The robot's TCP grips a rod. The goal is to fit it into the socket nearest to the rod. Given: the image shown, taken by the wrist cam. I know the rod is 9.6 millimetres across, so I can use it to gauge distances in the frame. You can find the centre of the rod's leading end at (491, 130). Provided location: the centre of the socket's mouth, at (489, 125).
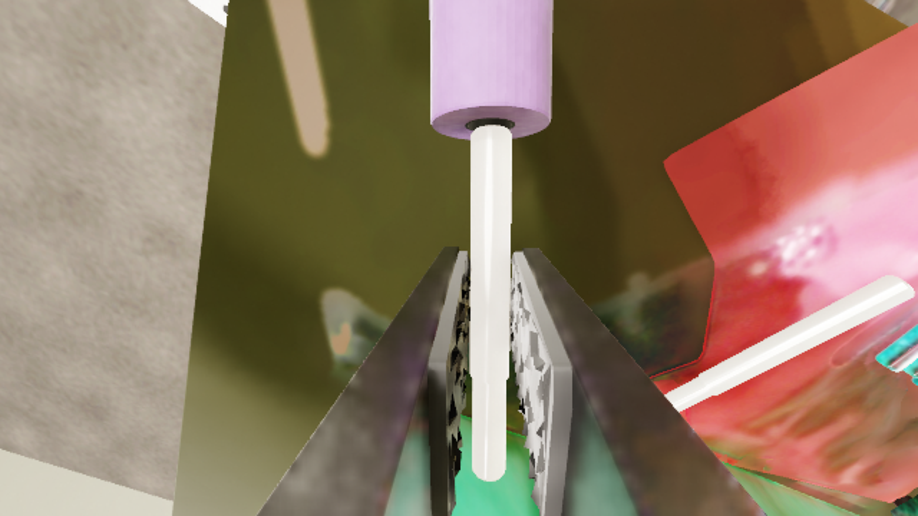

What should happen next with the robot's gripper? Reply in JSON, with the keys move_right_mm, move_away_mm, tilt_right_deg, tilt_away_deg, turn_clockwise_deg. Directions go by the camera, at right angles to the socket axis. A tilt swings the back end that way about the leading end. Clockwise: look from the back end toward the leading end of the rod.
{"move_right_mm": -0.3, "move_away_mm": 1.7, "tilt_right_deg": 0, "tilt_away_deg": 0, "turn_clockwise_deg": 0}
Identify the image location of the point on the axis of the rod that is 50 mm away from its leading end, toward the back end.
(489, 339)
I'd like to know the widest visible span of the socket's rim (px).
45 px
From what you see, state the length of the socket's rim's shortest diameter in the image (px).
13 px
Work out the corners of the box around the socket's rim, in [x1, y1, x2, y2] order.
[467, 118, 512, 131]
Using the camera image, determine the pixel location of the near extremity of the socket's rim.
(489, 118)
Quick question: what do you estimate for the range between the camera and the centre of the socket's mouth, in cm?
9.3 cm
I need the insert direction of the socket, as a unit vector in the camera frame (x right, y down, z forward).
[0.00, -1.00, -0.07]
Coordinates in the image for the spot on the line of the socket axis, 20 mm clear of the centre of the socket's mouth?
(489, 209)
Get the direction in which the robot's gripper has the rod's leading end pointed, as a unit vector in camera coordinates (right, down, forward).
[0.00, -1.00, -0.07]
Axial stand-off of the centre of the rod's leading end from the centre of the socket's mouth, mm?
1.5 mm
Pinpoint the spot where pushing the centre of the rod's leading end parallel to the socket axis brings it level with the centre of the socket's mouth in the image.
(491, 123)
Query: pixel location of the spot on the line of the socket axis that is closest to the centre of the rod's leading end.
(489, 132)
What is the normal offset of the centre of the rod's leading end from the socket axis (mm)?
1.8 mm
